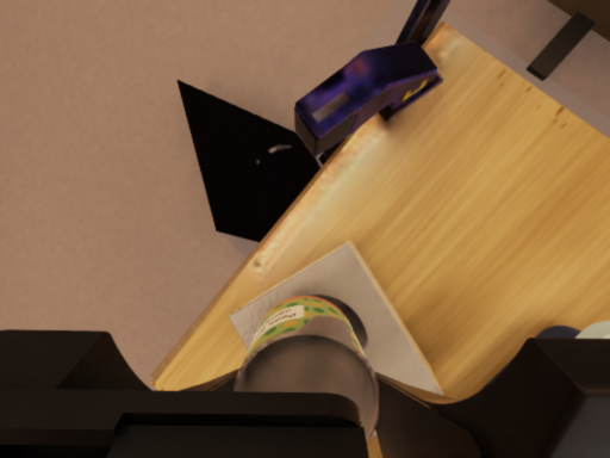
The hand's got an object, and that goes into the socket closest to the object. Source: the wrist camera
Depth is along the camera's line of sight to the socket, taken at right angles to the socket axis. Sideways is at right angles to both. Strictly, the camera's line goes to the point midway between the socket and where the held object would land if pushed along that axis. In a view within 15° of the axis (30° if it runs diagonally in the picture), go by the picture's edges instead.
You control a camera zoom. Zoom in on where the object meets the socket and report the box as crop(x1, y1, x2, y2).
crop(200, 220, 390, 410)
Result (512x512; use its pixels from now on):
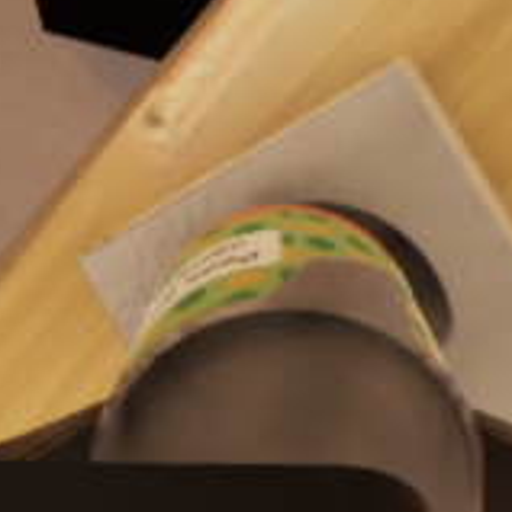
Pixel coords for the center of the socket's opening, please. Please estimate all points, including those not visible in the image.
[320, 331]
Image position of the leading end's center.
[283, 335]
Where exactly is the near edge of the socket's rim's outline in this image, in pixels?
[371, 213]
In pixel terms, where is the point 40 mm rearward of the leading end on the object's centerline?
[285, 436]
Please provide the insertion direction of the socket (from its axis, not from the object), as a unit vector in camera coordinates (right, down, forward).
[0.18, -0.02, 0.98]
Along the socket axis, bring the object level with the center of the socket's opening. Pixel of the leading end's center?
[295, 311]
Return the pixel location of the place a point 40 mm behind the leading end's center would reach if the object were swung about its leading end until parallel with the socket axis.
[241, 422]
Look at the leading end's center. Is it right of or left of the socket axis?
Left
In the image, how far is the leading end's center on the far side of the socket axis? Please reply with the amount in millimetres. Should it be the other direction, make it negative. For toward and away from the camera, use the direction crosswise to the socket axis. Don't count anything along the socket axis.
-1.9
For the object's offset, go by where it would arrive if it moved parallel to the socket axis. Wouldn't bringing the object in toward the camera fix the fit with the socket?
No
